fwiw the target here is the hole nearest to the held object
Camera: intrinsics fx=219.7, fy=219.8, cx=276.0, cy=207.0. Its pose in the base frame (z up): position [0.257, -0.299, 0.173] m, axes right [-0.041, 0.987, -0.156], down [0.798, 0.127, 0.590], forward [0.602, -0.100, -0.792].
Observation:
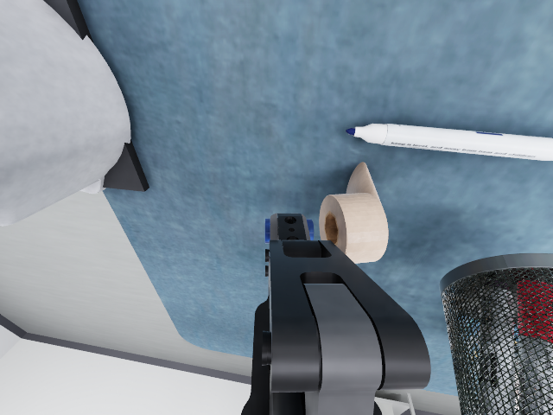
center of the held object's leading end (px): (311, 230)
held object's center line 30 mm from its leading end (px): (266, 230)
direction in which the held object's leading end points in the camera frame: [1.00, 0.00, 0.05]
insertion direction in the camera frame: [0.99, -0.06, 0.15]
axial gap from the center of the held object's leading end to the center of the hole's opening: 12 mm
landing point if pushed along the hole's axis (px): (328, 229)
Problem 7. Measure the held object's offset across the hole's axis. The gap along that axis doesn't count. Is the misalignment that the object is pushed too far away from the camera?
Yes
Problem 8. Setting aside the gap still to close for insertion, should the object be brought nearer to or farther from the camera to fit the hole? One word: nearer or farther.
nearer
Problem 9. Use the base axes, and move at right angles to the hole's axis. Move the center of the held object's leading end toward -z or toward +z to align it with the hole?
+z
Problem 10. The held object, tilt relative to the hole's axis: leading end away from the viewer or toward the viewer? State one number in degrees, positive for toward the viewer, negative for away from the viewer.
5.4
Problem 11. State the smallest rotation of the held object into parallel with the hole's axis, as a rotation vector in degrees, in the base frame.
[-7, 0, -1]
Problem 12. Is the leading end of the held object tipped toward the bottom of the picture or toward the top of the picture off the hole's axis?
down
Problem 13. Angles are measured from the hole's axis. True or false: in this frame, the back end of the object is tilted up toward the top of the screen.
True
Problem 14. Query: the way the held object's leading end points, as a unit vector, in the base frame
[-0.01, 0.98, -0.19]
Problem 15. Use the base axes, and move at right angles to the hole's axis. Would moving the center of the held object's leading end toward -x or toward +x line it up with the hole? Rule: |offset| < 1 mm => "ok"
-x
